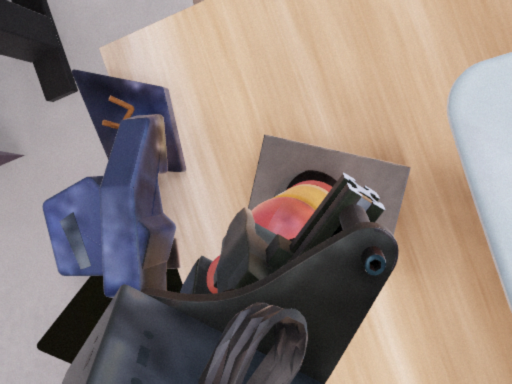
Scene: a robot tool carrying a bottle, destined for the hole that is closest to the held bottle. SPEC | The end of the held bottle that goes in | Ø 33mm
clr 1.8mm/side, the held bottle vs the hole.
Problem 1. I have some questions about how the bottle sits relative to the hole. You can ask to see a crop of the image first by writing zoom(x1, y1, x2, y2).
zoom(270, 140, 410, 280)
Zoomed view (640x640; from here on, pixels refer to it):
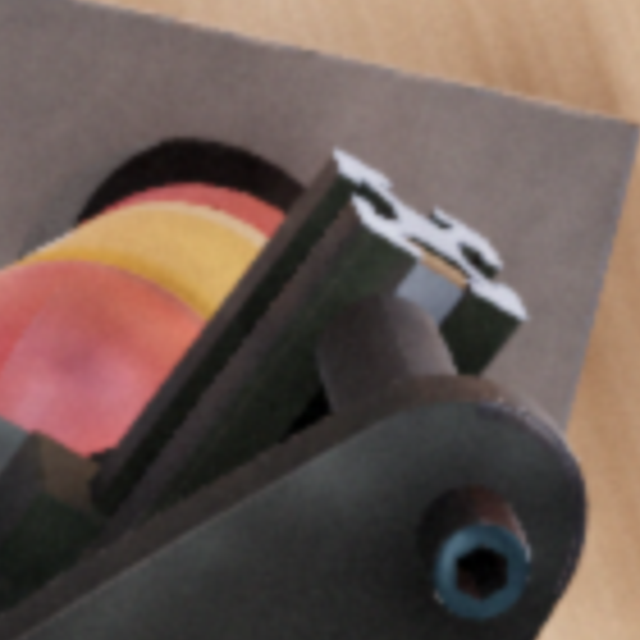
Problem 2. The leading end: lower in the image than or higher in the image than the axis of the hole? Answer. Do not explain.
Lower
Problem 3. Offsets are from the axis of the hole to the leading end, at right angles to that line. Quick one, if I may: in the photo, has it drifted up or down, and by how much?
Down, 2.4 mm
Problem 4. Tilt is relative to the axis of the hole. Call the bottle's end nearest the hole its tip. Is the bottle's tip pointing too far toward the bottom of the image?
No
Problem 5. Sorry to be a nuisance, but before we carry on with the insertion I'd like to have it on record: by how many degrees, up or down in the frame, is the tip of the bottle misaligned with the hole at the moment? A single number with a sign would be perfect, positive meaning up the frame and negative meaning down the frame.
+5.5°
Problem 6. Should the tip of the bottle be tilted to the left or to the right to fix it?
The tip should be tilted to the left.
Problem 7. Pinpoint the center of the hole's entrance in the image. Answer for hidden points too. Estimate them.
[182, 314]
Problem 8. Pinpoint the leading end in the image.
[199, 341]
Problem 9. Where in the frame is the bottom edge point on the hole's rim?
[181, 489]
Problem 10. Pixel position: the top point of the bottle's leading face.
[196, 183]
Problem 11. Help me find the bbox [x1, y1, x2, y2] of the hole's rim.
[10, 138, 359, 488]
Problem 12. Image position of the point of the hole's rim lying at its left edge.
[9, 311]
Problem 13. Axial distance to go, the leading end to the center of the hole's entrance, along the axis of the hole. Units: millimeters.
Unclear when looking along the axis: probably 0 to 13 mm. A look from the side would help.
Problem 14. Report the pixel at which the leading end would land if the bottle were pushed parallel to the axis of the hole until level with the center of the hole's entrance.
[203, 337]
